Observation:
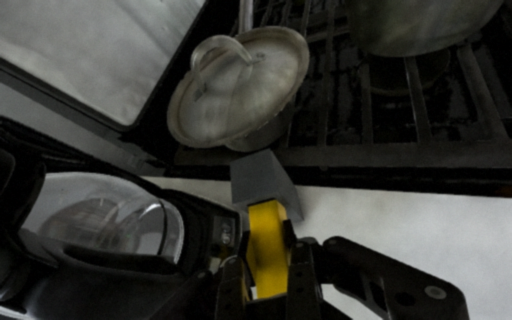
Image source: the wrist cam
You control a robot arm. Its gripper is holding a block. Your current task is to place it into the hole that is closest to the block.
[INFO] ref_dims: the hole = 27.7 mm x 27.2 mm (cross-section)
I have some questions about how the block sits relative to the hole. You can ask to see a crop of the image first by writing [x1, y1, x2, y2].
[180, 140, 340, 300]
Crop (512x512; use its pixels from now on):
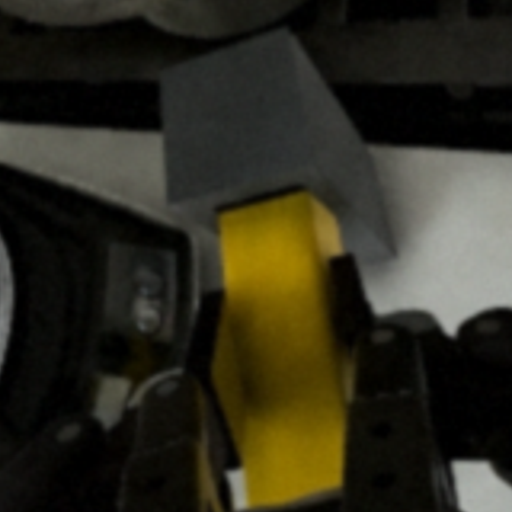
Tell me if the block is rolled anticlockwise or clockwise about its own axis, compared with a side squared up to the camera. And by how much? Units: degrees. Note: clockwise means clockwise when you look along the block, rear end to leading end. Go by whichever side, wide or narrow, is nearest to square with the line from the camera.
18° anticlockwise
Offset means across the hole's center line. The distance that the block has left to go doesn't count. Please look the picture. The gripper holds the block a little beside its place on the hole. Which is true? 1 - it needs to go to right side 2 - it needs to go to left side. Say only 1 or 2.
2
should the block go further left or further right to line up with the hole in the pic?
further left
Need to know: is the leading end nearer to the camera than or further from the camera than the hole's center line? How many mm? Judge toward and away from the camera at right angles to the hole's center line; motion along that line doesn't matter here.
Hard to tell from this view: somewhere between 9.0 mm nearer and 2.0 mm further. I'd look again from closer, or from another side.
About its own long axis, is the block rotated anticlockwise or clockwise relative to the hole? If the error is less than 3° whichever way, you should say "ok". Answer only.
ok
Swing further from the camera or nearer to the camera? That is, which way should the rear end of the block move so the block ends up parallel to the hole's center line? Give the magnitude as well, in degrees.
0°
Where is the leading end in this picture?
[278, 214]
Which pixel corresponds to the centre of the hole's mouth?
[272, 210]
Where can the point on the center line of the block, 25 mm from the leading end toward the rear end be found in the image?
[292, 305]
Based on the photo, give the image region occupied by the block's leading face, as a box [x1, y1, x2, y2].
[217, 188, 335, 237]
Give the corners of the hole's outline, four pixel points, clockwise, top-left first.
[210, 207], [301, 182], [330, 212], [248, 233]
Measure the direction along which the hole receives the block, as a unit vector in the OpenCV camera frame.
[-0.11, -0.82, 0.55]
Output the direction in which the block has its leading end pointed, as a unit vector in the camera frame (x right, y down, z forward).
[-0.12, -0.83, 0.55]
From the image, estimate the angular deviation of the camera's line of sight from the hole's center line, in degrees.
70
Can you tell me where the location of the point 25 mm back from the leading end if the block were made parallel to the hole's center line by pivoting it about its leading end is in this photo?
[292, 305]
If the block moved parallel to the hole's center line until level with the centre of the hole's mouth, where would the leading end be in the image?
[277, 207]
